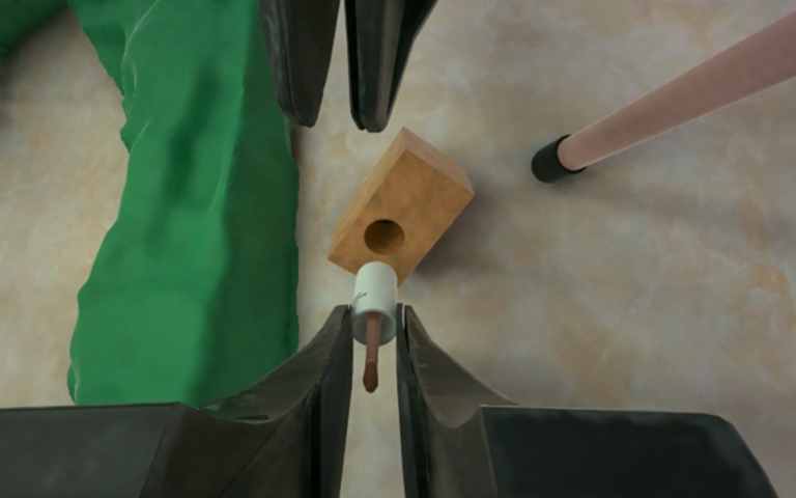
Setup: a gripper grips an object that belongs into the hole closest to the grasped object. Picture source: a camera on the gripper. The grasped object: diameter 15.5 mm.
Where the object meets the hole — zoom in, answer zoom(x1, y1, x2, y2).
zoom(260, 150, 530, 420)
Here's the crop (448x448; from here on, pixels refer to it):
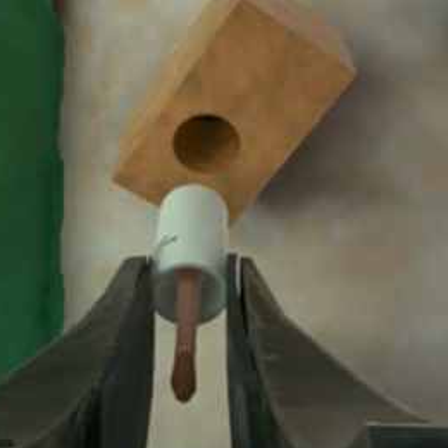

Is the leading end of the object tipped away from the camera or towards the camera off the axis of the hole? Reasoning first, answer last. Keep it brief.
Leading end at x=193, y=212
50 mm back along its center line: x=184, y=363
If it were straight, that would be at x=185, y=375
The difference has a component of 11.8 px towards the camera
At about 4.24 px/mm, that's 11.8 / 4.24 = 2.8 mm
Its tail end leans asin(2.8 / 50) = 3° that way, so its leading end points away from the camera
=> away

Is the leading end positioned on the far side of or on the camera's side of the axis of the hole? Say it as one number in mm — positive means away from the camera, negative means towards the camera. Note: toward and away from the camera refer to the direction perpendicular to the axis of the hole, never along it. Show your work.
Leading end at x=193, y=212, hole at x=206, y=144
Gap along the axis ≈ 24.8 mm
Pushed straight in, it lands at x=196, y=159
Its miss has a component of 15.3 px away from the camera
Scale that way ≈ 3.37 px/mm
Offset = 15.3 / 3.37 = 4.5 mm
=> 4.5

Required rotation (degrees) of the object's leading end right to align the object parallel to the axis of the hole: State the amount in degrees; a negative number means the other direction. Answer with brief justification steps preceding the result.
Leading end at x=193, y=212
50 mm back along its center line: x=184, y=363
If it were straight, that would be at x=185, y=375
The difference has a component of 1.6 px left
At about 5.87 px/mm, that's 1.6 / 5.87 = 0.3 mm
Its tail end leans asin(0.3 / 50) = 0° that way
=> 0
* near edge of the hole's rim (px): x=207, y=114
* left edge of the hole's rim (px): x=172, y=143
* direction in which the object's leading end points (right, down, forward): [-0.01, -0.45, 0.89]
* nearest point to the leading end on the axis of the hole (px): x=205, y=196
